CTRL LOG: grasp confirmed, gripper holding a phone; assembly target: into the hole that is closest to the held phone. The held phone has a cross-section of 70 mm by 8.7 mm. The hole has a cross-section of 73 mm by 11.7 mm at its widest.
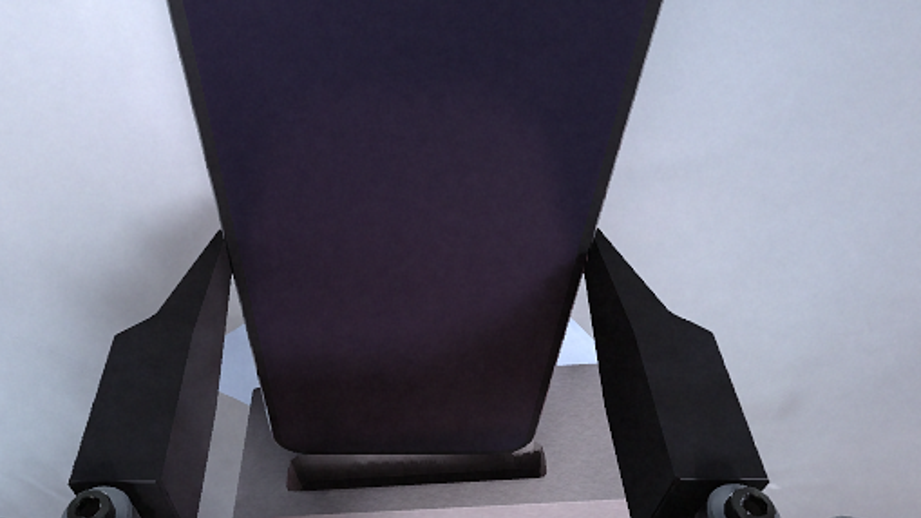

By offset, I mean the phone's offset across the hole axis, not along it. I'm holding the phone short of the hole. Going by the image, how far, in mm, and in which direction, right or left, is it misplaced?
1.7 mm, left
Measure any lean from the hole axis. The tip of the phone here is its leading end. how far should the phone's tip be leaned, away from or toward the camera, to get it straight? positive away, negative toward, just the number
-2°
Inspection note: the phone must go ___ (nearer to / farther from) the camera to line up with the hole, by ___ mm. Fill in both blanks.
Nearer to, 3.3 mm
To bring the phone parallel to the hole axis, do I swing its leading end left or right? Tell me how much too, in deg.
7° right
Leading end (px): (402, 443)
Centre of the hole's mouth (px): (413, 466)
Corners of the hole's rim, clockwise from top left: (289, 455), (542, 440), (548, 477), (285, 492)
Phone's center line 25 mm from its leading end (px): (404, 391)
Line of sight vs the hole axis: 30°
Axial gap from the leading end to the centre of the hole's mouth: 7.6 mm
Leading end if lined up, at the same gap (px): (411, 452)
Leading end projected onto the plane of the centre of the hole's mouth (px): (405, 457)
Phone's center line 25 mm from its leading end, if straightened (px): (391, 391)
